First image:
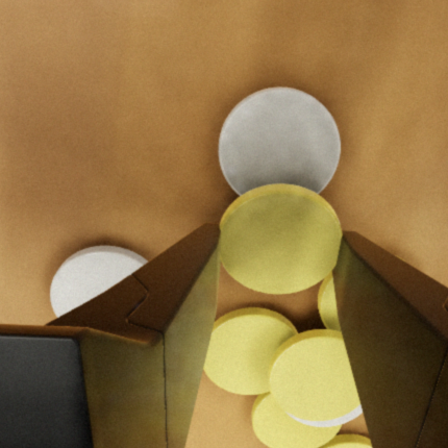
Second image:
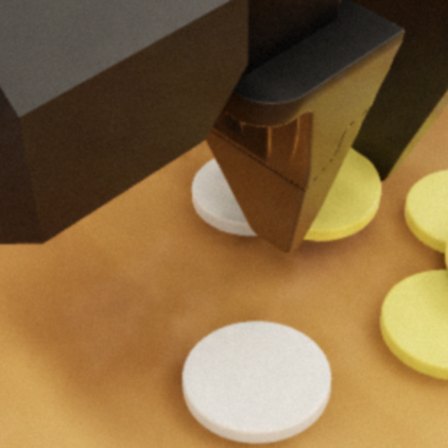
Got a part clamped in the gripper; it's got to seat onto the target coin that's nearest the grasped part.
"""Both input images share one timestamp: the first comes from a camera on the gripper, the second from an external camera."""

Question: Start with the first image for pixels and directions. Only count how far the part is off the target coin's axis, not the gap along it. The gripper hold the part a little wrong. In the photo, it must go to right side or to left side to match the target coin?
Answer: Right side
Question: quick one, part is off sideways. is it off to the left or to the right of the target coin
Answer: to the left
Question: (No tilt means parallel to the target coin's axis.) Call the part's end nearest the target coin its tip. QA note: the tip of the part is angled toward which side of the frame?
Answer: Right
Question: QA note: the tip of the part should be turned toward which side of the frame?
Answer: Left
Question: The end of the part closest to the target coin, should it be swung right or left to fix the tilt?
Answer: It should be swung left.
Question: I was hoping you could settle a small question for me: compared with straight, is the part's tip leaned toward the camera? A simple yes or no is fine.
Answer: Yes
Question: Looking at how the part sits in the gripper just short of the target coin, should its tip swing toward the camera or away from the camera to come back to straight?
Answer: Its tip should swing 7° away from the camera.
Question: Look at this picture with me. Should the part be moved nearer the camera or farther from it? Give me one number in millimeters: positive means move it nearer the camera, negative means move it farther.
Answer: +17.1 mm
